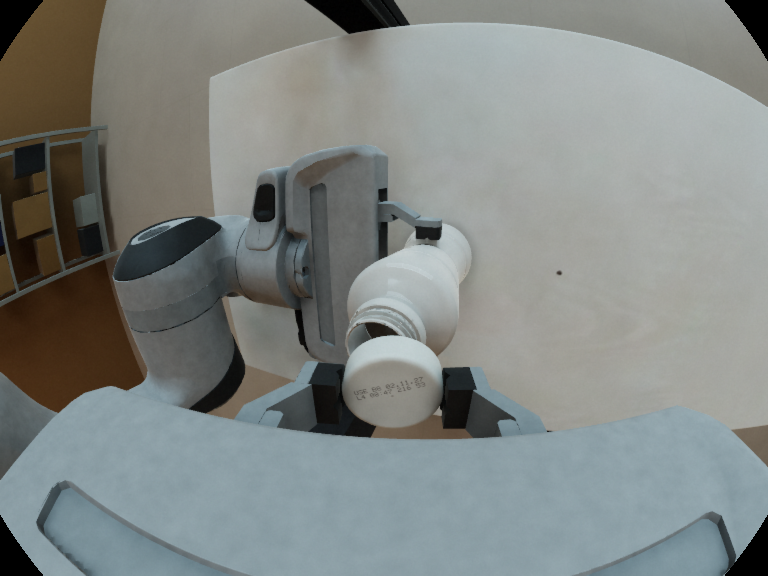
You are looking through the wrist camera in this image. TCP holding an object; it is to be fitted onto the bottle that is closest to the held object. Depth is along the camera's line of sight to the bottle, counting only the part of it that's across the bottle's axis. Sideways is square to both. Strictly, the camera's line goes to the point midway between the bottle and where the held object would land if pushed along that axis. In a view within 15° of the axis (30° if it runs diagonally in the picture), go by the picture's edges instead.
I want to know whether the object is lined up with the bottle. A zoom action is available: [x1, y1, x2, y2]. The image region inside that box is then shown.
[290, 240, 530, 480]
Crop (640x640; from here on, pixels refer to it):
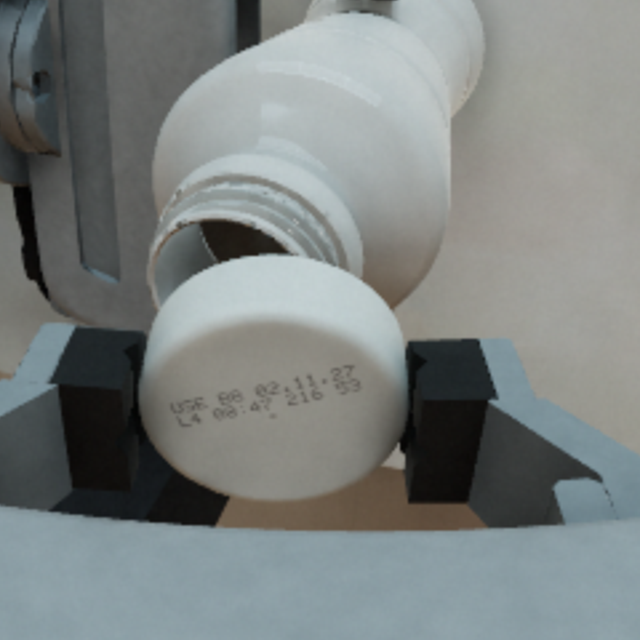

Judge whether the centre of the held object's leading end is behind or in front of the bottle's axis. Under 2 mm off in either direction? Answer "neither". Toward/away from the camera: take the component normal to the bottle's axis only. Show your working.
Leading end at (276, 361), bottle at (230, 296)
Gap along the axis ≈ 19.2 mm
Pushed straight on, it lands at (310, 295)
Its miss has a component of 41.4 px toward the viewer
Scale that way ≈ 4.59 px/mm
Offset = 41.4 / 4.59 = 9.0 mm
Answer: In front

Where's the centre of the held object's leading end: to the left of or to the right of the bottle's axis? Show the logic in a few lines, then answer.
Leading end at (276, 361), bottle at (230, 296)
Gap along the axis ≈ 19.2 mm
Pushed straight on, it lands at (310, 295)
Its miss has a component of 67.7 px to the right
Scale that way ≈ 5.78 px/mm
Offset = 67.7 / 5.78 = 11.7 mm
Answer: Right

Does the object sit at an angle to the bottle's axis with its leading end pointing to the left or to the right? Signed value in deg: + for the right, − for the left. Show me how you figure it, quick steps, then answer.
Leading end at (276, 361)
10 mm back along its center line: (273, 405)
If it were straight, that would be at (254, 402)
The difference has a component of 17.5 px to the right
At about 7.07 px/mm, that's 17.5 / 7.07 = 2.5 mm
Its back end leans asin(2.5 / 10) = 14° that way, so its leading end points to the left
Answer: -14
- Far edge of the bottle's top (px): (197, 356)
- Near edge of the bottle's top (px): (268, 227)
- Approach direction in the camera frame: [0.32, -0.35, 0.88]
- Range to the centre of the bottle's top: 14.5 cm
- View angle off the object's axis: 39 degrees
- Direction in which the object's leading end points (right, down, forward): [0.06, -0.39, 0.92]
